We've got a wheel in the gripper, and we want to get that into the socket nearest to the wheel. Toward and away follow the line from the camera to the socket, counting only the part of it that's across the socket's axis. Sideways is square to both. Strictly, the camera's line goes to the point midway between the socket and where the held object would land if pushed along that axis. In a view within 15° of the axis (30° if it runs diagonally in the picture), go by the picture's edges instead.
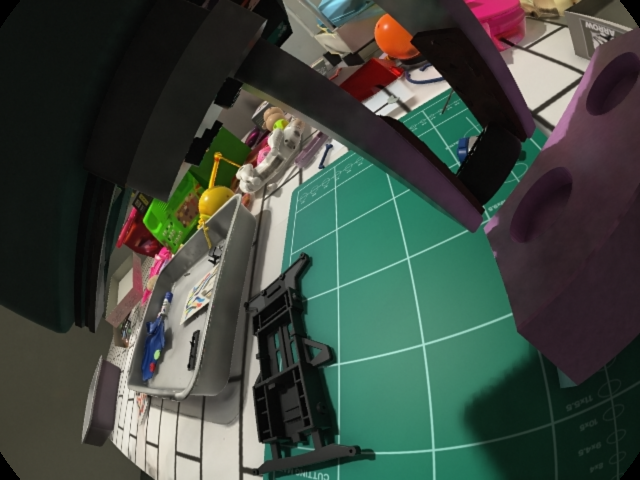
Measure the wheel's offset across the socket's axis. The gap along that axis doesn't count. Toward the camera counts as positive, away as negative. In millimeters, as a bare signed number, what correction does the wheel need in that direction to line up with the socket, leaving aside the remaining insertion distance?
6.8
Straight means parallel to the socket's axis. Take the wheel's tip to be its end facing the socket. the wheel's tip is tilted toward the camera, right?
yes
